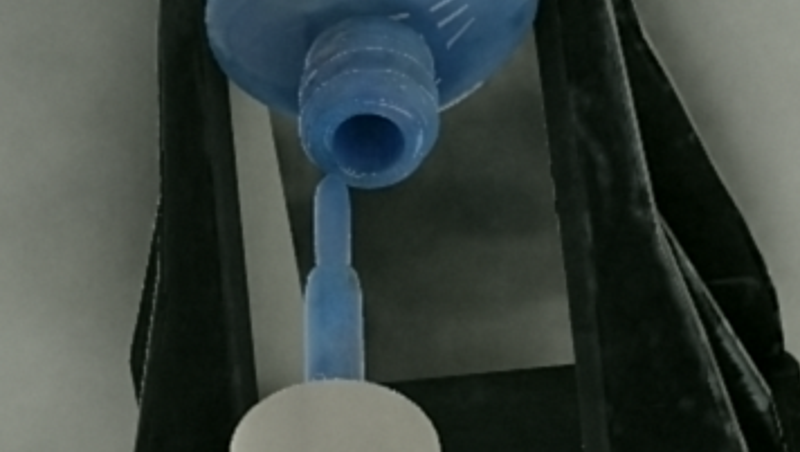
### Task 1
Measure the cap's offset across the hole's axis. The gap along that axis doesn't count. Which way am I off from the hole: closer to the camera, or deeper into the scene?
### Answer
Deeper into the scene.
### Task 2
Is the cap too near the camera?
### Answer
No
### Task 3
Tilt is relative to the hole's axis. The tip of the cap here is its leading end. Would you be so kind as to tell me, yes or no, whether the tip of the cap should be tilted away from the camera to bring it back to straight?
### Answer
No
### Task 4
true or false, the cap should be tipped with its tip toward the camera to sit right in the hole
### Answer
true
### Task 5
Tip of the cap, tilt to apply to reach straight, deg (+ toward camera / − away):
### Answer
1.8°
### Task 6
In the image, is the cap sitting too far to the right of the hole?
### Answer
No
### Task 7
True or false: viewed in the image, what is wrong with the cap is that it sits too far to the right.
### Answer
False
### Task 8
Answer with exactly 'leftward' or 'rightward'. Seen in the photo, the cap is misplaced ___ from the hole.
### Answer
leftward
